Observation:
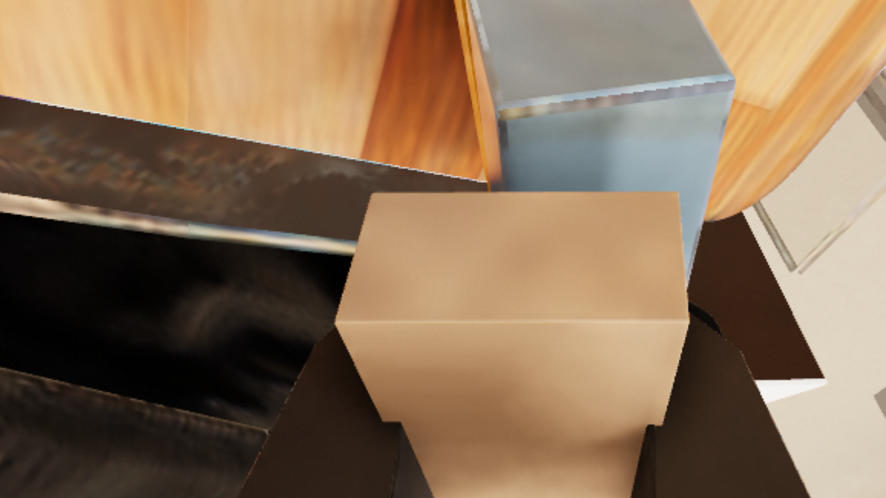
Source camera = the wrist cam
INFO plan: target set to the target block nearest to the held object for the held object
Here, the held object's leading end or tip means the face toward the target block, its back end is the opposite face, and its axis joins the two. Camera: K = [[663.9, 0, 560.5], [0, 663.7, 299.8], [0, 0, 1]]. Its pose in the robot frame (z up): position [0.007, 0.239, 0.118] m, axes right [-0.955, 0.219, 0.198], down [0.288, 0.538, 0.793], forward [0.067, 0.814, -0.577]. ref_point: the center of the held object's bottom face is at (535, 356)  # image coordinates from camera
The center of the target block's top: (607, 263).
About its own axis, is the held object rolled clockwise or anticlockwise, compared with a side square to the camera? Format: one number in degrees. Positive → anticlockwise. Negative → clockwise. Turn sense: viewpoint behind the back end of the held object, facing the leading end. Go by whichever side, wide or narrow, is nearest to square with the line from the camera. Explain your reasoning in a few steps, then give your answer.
Across its leading end, its midline runs from (424, 356) to (647, 356)
Square to the camera, that would run from (423, 353) to (647, 359)
So it's rolled about 3° anticlockwise
Answer: 3
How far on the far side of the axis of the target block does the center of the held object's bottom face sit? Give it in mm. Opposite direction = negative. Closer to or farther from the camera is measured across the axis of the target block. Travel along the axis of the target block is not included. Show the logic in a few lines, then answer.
Leading end at (535, 356), target block at (607, 263)
Gap along the axis ≈ 15.2 mm
Pushed straight on, it lands at (517, 267)
Its miss has a component of 19.4 px nearer to the camera
Scale that way ≈ 4.22 px/mm
Offset = 19.4 / 4.22 = 4.6 mm
Answer: -4.6
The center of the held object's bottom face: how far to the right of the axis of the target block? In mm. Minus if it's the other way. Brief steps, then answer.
Leading end at (535, 356), target block at (607, 263)
Gap along the axis ≈ 15.2 mm
Pushed straight on, it lands at (517, 267)
Its miss has a component of 88.5 px to the left
Scale that way ≈ 6.84 px/mm
Offset = 88.5 / 6.84 = 12.9 mm
Answer: -12.9
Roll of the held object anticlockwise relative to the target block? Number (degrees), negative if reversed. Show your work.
Across its leading end, its midline runs from (424, 356) to (647, 356)
Matched to the target block, that would run from (424, 356) to (647, 356)
So it's rolled about 0°
Answer: 0
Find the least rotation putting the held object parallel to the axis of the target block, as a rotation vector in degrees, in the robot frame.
[-3, -11, 0]
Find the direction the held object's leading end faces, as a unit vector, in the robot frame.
[-0.20, 0.05, -0.98]
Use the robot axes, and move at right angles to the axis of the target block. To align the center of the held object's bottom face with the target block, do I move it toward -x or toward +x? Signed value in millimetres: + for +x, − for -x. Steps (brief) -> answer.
Move to the right ≈ 12.9 mm, along [-1.00, 0.06, 0.00]
Move further from the camera ≈ 4.6 mm, along [0.06, 1.00, 0.00]
x: 12.9 × -1.0 + 4.6 × 0.06 = -12.6 mm
Answer: -12.6
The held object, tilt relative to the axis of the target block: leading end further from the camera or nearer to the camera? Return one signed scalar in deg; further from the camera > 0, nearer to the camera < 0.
2
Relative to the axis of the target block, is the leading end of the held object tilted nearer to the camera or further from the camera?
Further
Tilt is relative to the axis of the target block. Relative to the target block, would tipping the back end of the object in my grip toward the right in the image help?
Yes
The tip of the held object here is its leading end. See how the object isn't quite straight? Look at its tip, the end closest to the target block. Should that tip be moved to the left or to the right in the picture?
Left
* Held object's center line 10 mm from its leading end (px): (533, 427)
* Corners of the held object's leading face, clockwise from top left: (370, 189), (679, 189), (629, 451), (454, 450)
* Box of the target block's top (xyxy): [492, 76, 743, 380]
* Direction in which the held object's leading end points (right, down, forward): [0.01, -0.80, 0.59]
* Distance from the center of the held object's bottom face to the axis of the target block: 13.7 mm
